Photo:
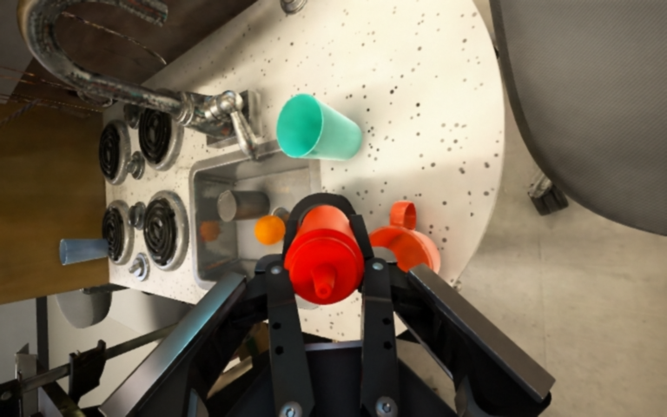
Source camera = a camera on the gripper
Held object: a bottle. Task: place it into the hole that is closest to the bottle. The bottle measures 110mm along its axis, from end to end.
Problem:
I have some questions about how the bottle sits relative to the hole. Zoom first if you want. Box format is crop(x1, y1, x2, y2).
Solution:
crop(250, 160, 420, 330)
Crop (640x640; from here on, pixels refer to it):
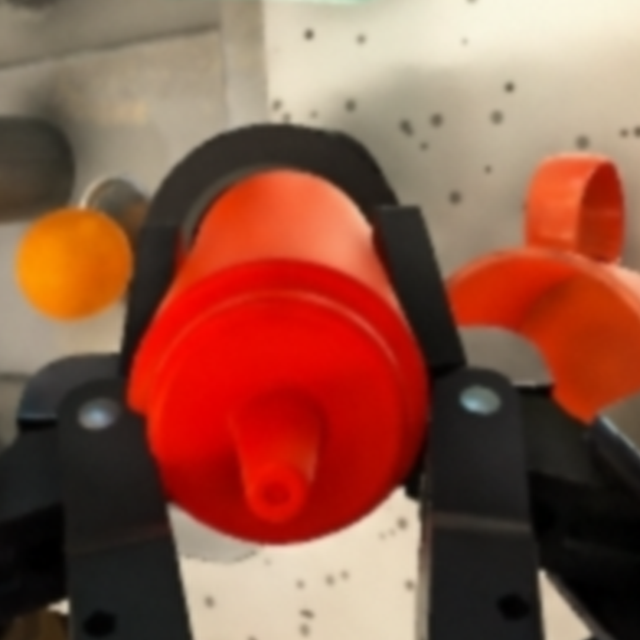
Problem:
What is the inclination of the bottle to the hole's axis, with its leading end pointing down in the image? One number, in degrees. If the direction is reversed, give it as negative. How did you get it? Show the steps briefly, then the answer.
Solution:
Leading end at [284, 256]
50 mm back along its center line: [306, 331]
If it were straight, that would be at [304, 289]
The difference has a component of 42.4 px down in the image
At about 6.76 px/mm, that's 42.4 / 6.76 = 6.3 mm
Its tail end leans asin(6.3 / 50) = 7° that way, so its leading end points up in the image
Answer: -7
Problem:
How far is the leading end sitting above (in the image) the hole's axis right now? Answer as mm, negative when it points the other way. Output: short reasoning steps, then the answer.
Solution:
Leading end at [284, 256], hole at [275, 259]
Gap along the axis ≈ 16.5 mm
Pushed straight in, it lands at [279, 248]
Its miss has a component of 11.3 px up in the image
Scale that way ≈ 4.78 px/mm
Offset = 11.3 / 4.78 = 2.4 mm
Answer: +2.4
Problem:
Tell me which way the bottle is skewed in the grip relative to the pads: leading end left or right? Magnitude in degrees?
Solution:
left, 2°
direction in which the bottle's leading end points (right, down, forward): [-0.09, -0.15, 0.98]
